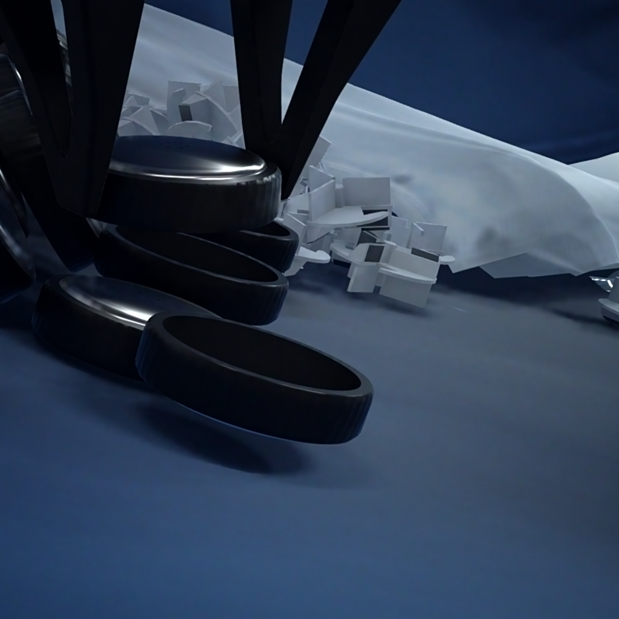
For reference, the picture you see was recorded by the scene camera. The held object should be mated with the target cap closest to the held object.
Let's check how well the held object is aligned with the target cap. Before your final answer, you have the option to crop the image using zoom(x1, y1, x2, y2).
zoom(10, 70, 330, 390)
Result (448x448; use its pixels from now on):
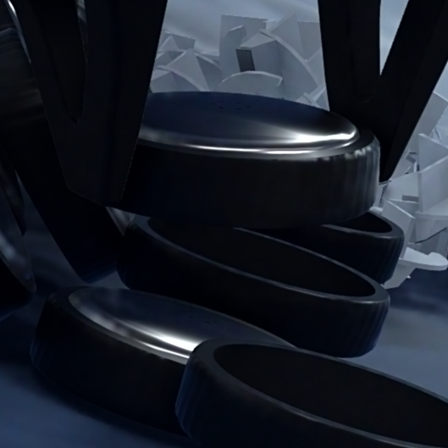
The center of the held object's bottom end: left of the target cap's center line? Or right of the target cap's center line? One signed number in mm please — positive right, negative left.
-2.5
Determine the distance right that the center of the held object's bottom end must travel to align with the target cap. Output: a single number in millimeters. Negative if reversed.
2.5
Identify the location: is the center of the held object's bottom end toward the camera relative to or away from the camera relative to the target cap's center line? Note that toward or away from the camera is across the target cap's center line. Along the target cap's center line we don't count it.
away
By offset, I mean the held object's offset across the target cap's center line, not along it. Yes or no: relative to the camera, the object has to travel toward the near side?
Yes
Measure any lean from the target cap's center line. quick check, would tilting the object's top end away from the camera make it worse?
no
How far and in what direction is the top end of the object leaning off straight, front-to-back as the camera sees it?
6° toward the camera
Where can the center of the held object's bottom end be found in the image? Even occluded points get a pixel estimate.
(224, 190)
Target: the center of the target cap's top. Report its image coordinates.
(199, 316)
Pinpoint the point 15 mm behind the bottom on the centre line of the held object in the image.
(229, 112)
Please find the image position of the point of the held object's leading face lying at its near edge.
(216, 227)
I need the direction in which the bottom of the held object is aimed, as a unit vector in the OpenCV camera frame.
[-0.09, 0.96, 0.28]
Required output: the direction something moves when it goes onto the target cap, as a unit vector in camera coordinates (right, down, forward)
[-0.31, 0.94, 0.17]
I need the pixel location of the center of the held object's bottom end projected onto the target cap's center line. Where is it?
(236, 196)
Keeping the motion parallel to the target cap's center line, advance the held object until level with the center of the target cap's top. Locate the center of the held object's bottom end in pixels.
(186, 310)
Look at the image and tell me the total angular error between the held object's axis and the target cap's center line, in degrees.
14 degrees
